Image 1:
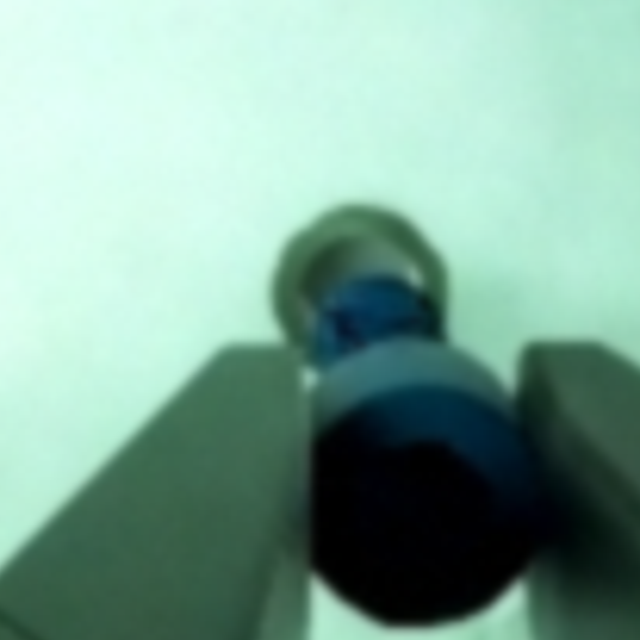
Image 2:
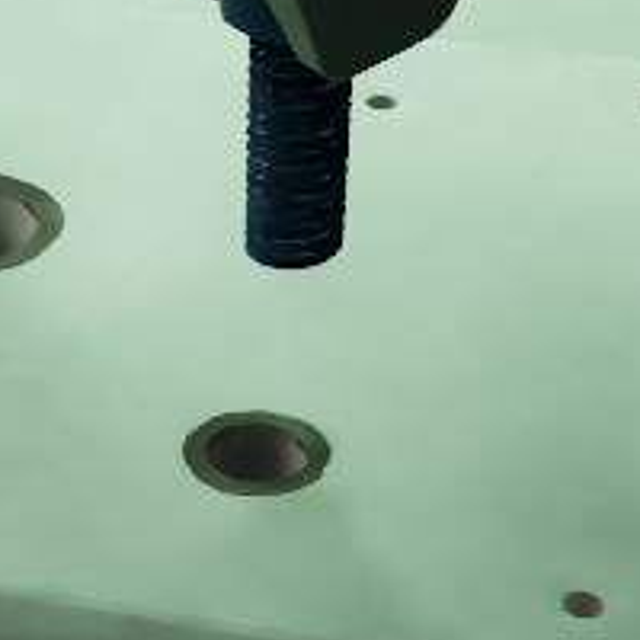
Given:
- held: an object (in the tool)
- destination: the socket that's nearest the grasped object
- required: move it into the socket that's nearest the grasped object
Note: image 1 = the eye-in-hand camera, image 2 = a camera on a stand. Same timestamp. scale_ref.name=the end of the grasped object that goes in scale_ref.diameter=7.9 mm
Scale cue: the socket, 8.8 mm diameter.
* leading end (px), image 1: (378, 334)
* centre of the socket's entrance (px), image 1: (360, 296)
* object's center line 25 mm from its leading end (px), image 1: (416, 487)
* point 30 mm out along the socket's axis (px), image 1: (388, 415)
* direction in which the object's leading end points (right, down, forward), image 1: [-0.02, -0.09, 1.00]
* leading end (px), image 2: (293, 244)
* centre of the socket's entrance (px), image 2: (256, 452)
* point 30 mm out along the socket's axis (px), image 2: (281, 125)
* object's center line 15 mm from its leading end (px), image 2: (300, 69)
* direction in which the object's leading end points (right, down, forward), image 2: [0.07, 0.70, 0.71]
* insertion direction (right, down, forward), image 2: [0.03, 0.73, 0.68]
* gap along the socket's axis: 19 mm
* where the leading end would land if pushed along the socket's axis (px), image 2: (276, 446)
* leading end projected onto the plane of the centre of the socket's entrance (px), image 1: (361, 268)

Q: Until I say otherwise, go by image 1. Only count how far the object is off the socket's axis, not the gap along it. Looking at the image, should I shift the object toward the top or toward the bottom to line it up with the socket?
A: Shift it toward the bottom of the image.
